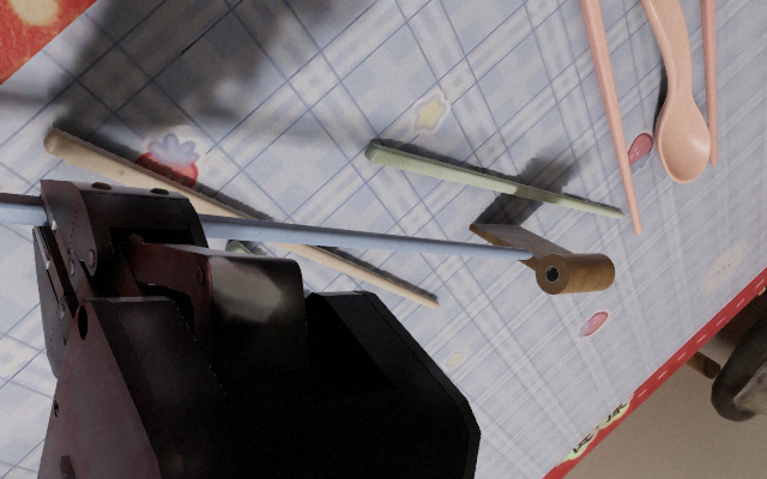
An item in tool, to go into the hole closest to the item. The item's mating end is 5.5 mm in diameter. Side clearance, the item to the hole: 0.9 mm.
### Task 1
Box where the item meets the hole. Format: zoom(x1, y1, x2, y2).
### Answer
zoom(480, 190, 600, 310)
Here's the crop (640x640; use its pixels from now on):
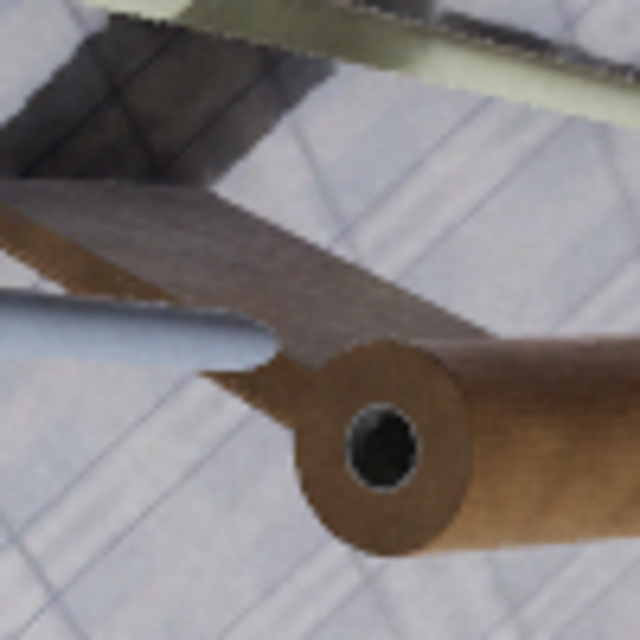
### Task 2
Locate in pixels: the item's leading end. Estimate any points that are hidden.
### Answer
(274, 345)
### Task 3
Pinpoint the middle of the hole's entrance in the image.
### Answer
(381, 448)
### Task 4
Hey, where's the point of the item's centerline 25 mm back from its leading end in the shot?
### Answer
(70, 327)
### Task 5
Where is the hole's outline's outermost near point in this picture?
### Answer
(415, 447)
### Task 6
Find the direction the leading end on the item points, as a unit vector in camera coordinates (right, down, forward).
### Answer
[0.81, 0.07, 0.59]
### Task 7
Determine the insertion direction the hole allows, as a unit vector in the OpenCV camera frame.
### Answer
[0.77, 0.01, 0.64]
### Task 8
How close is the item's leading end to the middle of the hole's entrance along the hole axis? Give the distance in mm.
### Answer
18 mm
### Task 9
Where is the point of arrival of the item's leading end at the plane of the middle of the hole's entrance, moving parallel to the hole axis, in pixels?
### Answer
(402, 343)
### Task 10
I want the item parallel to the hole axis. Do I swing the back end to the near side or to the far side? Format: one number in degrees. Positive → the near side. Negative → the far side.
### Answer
+4
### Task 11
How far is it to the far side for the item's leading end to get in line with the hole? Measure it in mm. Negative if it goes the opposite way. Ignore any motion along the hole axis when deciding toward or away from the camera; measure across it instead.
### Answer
+3
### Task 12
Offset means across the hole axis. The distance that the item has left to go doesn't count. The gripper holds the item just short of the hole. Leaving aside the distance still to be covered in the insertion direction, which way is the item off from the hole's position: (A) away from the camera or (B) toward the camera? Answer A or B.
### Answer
B
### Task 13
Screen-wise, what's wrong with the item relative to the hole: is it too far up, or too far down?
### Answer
It's too far up on the screen.
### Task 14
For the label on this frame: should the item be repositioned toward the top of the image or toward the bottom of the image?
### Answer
Bottom
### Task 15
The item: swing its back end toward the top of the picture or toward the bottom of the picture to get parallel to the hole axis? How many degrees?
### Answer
down, 4°
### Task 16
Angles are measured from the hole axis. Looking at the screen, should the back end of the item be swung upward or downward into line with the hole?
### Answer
downward
